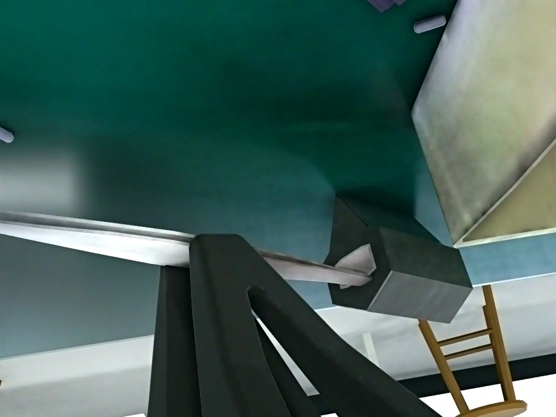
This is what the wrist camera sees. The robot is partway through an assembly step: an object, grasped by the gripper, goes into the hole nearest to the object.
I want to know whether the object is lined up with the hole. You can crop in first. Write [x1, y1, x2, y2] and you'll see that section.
[270, 210, 420, 360]
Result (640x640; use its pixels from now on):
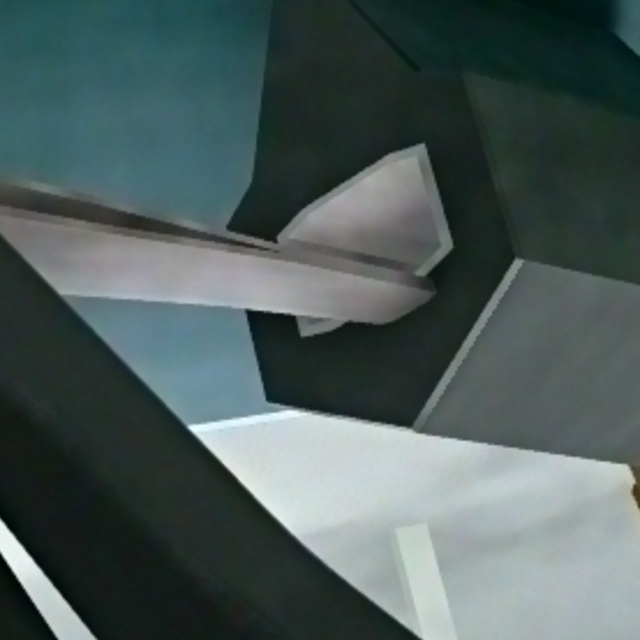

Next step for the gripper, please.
Tilt the object's tail end 6.9° farther from the camera, pivoting on its leading end. Move the object 3.5 mm up in the image and 5.6 mm farther from the camera. Then guide it straight in.

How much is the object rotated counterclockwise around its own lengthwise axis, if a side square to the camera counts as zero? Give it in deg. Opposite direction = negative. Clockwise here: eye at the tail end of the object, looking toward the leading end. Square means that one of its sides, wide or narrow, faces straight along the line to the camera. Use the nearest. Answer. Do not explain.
+32.9

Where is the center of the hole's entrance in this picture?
[361, 241]

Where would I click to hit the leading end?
[406, 301]

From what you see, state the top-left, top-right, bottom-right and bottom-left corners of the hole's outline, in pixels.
[285, 229], [414, 147], [444, 255], [310, 333]

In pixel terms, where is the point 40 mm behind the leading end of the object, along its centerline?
[11, 236]

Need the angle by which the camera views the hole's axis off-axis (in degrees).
44.0°

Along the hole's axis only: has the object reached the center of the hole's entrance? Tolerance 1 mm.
Yes

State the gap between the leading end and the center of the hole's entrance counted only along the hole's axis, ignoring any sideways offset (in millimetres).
0.3 mm

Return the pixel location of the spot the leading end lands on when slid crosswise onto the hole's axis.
[358, 241]

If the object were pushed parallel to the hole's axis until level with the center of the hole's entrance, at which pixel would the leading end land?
[409, 302]
